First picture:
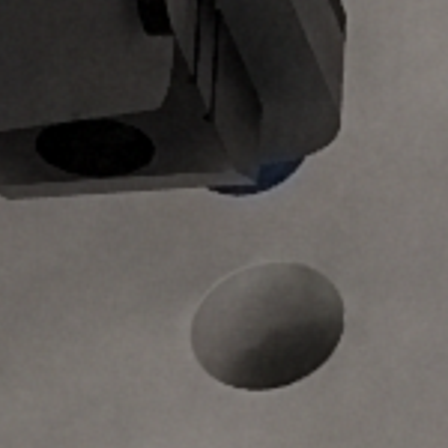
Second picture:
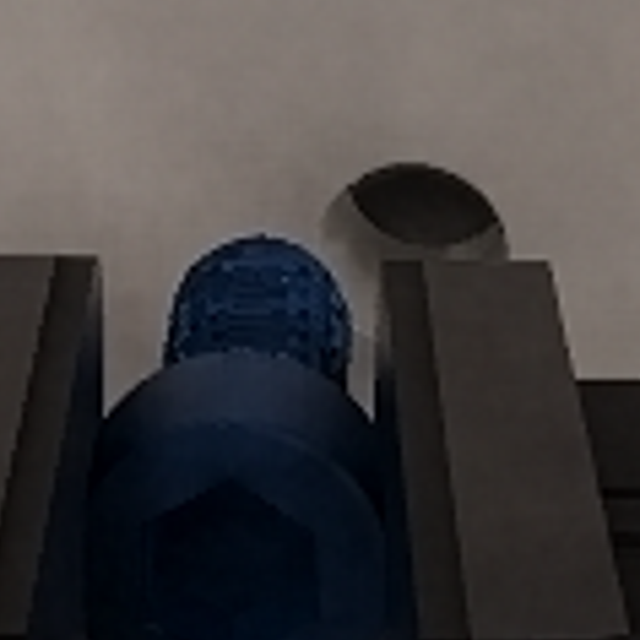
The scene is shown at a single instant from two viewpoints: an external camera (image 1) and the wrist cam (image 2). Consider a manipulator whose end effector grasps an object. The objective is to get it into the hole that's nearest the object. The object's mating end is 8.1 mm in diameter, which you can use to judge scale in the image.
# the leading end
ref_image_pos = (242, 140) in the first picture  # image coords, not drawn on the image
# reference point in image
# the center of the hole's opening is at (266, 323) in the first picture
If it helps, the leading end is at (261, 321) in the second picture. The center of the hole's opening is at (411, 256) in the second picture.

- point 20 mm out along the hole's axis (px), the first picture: (199, 121)
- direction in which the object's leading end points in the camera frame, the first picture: [0.16, 0.46, 0.87]
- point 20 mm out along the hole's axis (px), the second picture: (378, 412)
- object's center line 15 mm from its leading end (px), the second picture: (245, 446)
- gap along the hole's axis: 10 mm
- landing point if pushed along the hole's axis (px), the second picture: (283, 250)
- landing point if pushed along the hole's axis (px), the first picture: (274, 238)

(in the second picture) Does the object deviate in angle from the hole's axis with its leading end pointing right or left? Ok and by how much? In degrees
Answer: 3.6 degrees left

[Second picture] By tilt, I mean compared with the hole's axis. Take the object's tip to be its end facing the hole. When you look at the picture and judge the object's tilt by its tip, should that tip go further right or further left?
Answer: The tip should go further right.

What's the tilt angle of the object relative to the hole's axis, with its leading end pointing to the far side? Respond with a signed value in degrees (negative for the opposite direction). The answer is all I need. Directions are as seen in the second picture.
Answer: 1.0

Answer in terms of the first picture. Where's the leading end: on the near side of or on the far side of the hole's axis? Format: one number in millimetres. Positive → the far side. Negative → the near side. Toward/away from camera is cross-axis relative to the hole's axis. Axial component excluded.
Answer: 6

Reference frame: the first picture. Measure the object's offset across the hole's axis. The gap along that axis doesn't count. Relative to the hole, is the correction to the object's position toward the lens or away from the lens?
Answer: Toward the lens
